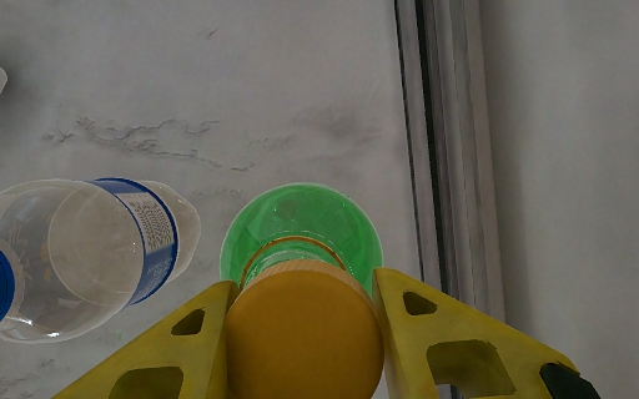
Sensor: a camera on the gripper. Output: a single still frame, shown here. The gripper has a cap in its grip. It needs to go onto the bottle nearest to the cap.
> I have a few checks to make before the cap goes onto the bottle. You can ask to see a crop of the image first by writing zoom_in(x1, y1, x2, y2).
zoom_in(200, 179, 420, 399)
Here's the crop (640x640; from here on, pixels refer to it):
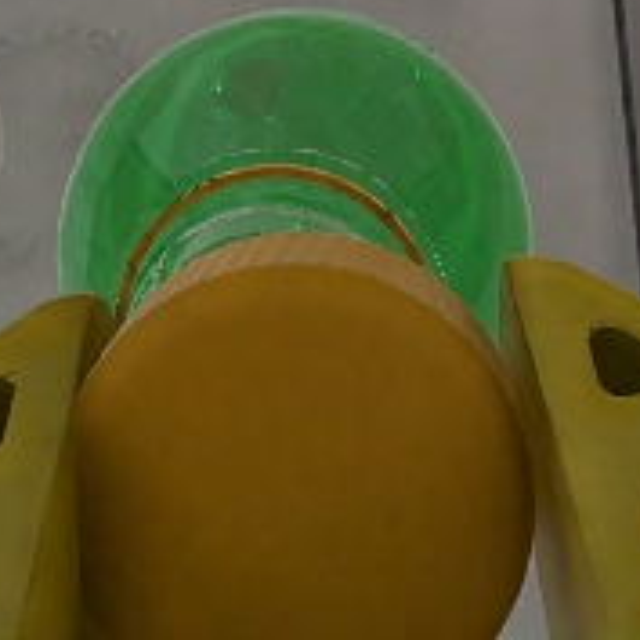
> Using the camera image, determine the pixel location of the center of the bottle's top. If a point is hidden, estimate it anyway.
(268, 360)
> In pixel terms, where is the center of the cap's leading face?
(302, 451)
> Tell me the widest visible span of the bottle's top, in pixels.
298
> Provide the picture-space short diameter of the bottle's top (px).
291
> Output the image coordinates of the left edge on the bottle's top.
(119, 360)
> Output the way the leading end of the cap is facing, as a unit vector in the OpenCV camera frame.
[0.02, -0.01, 1.00]
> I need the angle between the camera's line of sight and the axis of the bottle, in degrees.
14
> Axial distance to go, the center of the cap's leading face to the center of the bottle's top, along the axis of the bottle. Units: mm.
Hard to tell from nearly end-on: probably 18 to 31 mm. A side view would help.
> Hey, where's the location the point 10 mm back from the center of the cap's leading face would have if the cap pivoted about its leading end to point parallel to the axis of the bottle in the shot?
(296, 501)
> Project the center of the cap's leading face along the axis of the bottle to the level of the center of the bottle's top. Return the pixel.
(312, 370)
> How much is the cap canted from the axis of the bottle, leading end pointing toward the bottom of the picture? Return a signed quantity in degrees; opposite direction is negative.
1
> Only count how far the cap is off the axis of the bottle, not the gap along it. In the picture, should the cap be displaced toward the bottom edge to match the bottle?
No
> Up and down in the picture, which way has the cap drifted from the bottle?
Down
